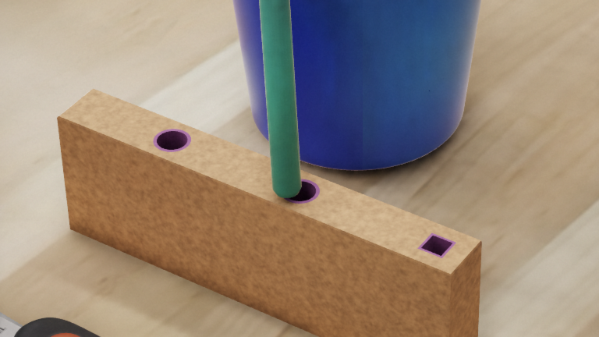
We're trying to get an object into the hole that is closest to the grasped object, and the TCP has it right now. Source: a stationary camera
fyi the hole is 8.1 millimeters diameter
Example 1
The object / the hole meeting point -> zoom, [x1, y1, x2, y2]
[200, 100, 350, 250]
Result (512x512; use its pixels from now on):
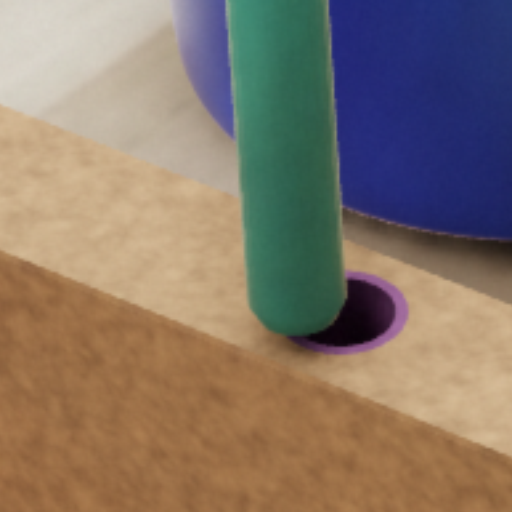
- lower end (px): (298, 318)
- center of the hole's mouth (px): (341, 312)
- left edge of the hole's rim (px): (286, 313)
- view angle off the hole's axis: 51°
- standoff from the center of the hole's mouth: 1.0 mm
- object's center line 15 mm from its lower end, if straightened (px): (292, 156)
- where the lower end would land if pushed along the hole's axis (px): (298, 328)
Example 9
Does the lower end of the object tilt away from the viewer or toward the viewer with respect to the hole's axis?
toward
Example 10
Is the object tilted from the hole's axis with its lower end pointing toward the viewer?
yes
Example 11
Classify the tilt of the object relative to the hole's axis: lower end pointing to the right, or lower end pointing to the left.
right
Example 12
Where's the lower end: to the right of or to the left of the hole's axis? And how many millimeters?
3.2 mm left
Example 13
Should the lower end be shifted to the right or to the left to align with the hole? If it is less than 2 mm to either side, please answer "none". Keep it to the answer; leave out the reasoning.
right
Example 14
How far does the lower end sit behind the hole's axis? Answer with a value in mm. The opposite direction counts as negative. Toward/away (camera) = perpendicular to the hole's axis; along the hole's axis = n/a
-1.8
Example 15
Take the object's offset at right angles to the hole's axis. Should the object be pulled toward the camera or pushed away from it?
pushed
